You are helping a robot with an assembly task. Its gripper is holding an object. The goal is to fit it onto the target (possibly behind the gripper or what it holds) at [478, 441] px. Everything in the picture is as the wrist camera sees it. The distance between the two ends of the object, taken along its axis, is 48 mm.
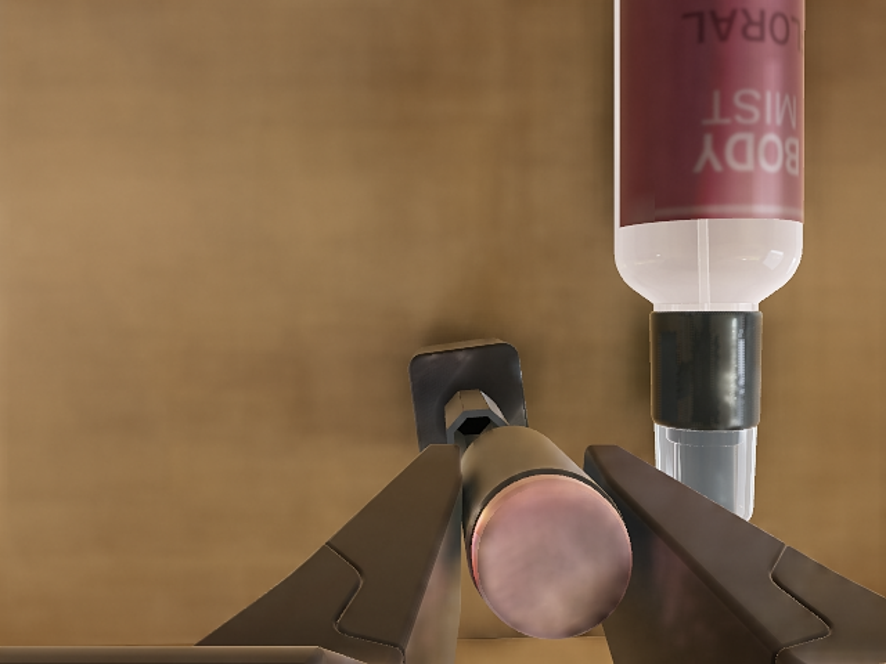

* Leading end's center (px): [512, 481]
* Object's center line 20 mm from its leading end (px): [525, 506]
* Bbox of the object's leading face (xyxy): [456, 425, 568, 538]
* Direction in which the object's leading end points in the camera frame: [0.00, 0.02, 1.00]
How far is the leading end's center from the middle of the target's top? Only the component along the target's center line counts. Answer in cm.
Unclear when looking along the axis: probably 2.10 to 3.80 cm. A side view would settle it.
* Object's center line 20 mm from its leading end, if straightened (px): [527, 514]
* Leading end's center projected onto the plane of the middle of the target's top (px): [498, 448]
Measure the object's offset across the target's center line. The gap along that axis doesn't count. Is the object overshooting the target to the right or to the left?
right
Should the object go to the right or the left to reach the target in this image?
The left
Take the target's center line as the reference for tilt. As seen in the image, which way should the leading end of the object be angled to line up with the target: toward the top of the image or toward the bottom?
top
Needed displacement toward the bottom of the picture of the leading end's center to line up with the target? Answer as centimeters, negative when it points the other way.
-0.14
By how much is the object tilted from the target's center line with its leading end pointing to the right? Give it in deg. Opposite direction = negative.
1
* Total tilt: 3°
